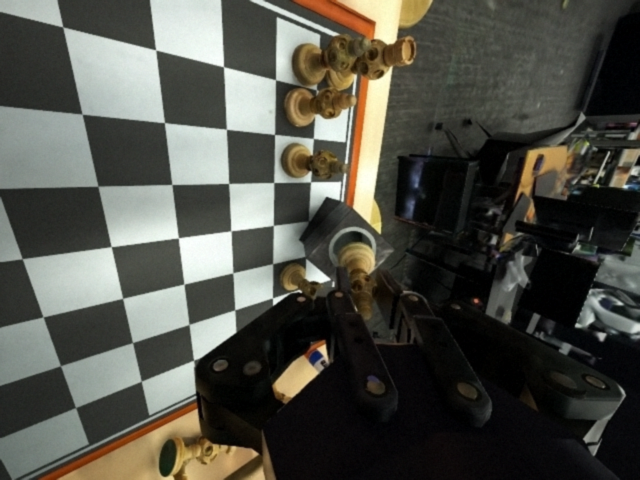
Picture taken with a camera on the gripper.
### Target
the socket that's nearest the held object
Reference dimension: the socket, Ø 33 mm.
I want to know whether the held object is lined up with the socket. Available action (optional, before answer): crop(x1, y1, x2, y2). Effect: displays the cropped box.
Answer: crop(290, 220, 420, 350)
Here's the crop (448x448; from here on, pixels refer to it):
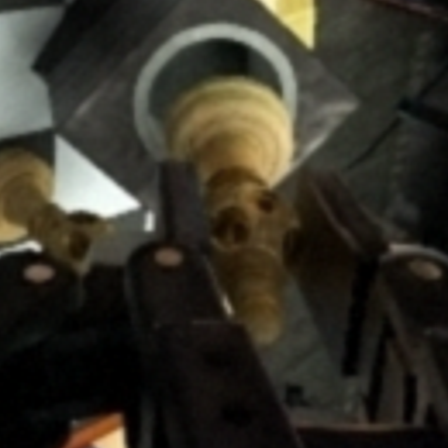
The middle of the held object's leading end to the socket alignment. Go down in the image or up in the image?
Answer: Up
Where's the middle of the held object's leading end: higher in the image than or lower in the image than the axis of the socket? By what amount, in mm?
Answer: 4 mm lower
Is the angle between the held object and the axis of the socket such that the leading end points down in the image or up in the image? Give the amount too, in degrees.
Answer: 9.1 degrees up
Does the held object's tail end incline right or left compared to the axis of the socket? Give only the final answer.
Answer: Left
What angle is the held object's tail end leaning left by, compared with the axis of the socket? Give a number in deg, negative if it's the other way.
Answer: 7.7
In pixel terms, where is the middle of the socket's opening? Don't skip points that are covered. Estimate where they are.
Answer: x=216, y=104
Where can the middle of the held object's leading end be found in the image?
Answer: x=226, y=129
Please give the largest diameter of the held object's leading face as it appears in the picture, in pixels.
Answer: 124
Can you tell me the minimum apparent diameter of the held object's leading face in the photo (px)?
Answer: 107
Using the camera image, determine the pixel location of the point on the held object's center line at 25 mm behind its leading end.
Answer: x=238, y=185
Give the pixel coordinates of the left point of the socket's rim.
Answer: x=147, y=106
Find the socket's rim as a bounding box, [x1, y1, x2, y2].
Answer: [148, 38, 282, 168]
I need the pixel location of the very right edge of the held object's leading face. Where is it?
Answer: x=289, y=130
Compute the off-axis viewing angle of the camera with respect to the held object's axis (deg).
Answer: 28.6
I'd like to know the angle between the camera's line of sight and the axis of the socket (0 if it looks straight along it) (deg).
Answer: 21.8
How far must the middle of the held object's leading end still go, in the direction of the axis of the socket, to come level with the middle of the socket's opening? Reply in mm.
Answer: 6 mm
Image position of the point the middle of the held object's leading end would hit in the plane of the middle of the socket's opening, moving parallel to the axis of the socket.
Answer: x=220, y=120
